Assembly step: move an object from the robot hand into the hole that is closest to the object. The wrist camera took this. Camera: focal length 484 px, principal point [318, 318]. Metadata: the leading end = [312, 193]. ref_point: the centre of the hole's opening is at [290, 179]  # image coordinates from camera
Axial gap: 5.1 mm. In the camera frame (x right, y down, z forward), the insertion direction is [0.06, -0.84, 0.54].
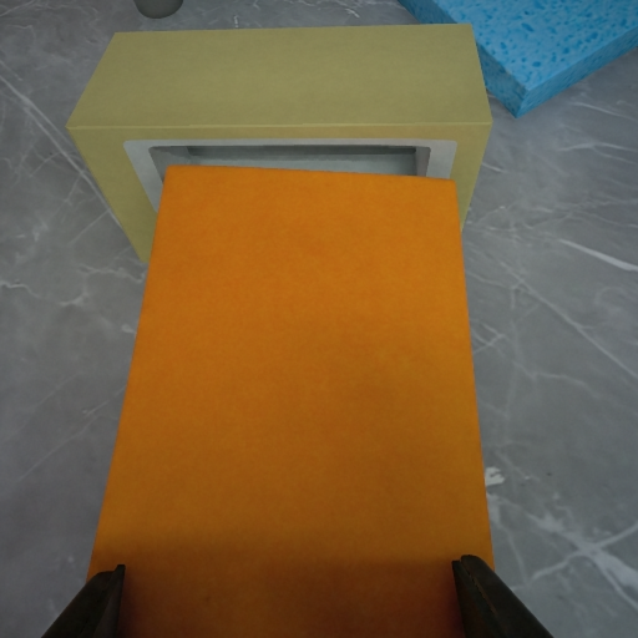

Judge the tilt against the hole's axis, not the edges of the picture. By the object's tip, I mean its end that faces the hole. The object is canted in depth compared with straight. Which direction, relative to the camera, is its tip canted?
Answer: Toward the camera
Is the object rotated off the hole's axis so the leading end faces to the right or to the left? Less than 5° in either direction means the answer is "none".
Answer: none
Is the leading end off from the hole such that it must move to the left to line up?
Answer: Yes
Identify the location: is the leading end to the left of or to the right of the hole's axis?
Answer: Right
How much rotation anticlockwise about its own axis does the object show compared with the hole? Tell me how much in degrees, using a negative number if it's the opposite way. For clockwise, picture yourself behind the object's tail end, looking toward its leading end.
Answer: -6
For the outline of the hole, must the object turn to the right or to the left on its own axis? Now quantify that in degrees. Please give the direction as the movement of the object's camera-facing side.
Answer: Left, 6°
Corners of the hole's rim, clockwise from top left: [146, 145], [432, 143], [420, 209], [173, 209]
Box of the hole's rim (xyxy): [146, 143, 432, 209]
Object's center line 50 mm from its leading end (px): [303, 378]
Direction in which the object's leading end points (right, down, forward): [0.03, -0.91, 0.41]
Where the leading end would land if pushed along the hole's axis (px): [313, 180]
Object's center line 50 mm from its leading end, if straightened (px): [296, 365]
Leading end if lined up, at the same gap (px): [288, 192]
